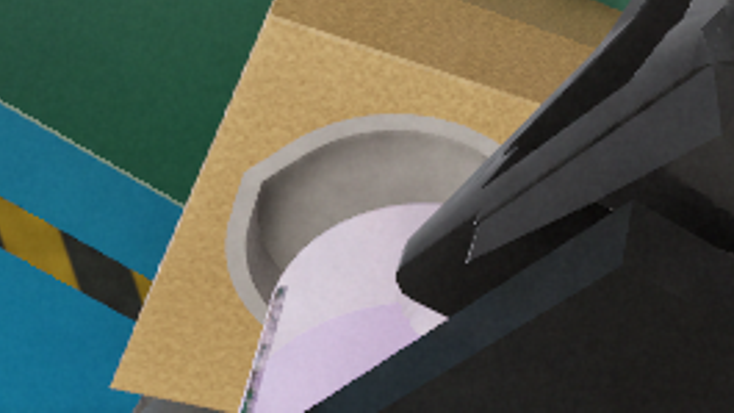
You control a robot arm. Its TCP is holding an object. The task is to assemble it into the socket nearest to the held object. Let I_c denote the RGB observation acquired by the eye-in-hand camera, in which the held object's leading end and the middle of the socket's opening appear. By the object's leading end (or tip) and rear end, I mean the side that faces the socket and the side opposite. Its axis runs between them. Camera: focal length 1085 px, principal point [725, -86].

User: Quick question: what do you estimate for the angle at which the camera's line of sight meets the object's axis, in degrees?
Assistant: 44 degrees
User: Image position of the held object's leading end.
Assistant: [423, 315]
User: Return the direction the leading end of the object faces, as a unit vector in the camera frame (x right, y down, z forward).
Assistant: [-0.17, -0.40, 0.90]
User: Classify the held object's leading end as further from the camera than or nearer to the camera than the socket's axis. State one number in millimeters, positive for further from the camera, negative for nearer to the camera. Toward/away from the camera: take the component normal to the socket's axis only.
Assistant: -10
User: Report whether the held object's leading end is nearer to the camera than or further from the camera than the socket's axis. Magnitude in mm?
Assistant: nearer, 10 mm
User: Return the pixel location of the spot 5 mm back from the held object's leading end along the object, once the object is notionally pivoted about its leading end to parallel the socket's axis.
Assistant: [422, 332]
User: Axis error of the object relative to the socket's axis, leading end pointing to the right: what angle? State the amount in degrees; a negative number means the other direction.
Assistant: 1
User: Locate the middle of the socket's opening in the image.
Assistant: [393, 246]
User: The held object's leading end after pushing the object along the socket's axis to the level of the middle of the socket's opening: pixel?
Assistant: [431, 214]
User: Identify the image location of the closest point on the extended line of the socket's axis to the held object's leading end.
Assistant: [380, 351]
